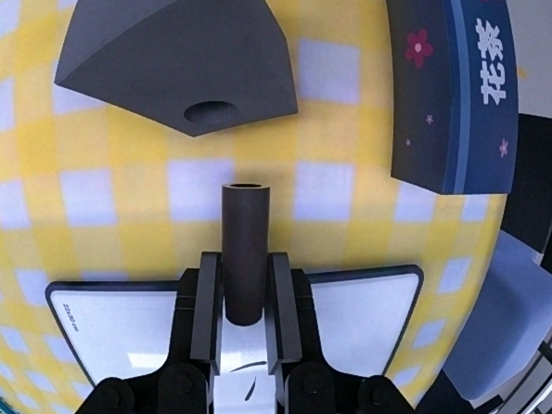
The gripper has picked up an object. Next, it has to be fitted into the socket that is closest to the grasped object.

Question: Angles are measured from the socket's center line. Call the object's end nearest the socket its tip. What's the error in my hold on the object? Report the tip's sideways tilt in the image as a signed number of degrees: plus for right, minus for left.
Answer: 4°
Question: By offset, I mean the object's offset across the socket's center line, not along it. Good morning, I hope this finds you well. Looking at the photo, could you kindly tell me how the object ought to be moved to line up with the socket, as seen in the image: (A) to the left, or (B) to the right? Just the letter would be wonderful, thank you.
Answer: A
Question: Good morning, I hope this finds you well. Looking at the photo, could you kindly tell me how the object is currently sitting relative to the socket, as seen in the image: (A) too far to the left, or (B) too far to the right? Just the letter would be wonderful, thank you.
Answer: B
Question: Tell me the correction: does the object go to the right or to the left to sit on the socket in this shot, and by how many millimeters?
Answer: To the left, 9.1 millimeters
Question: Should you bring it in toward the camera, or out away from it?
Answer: In toward the camera
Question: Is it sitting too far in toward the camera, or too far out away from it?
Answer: Too far out away from it
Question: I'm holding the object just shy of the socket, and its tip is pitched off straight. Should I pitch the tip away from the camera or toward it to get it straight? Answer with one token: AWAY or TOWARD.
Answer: AWAY
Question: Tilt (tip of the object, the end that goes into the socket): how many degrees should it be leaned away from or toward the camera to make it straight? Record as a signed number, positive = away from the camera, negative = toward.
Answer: 14°
